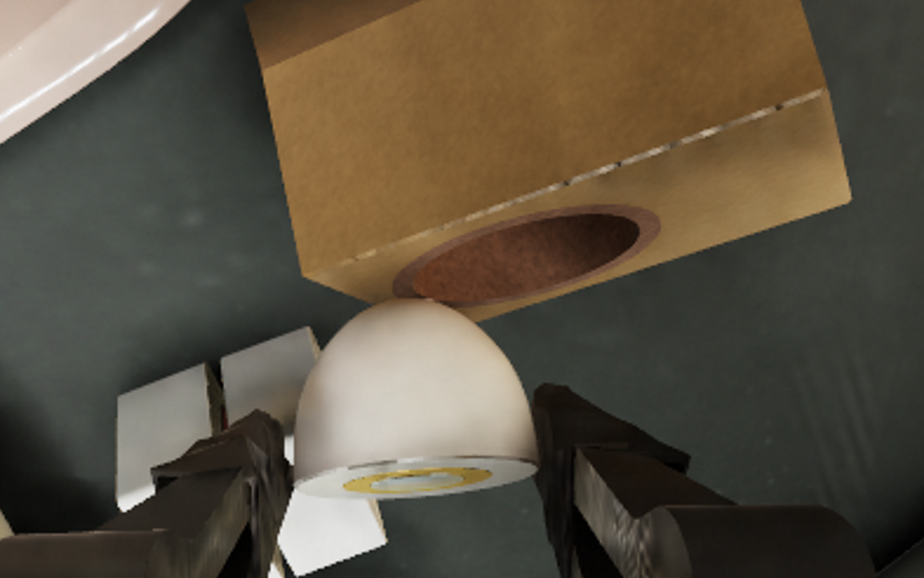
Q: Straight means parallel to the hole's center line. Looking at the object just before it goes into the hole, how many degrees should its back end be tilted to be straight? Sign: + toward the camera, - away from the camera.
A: -1.6°
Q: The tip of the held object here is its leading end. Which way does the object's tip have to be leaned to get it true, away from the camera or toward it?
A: Toward
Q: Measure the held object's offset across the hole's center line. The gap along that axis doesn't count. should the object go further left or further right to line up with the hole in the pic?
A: further right
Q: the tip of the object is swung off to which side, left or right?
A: right
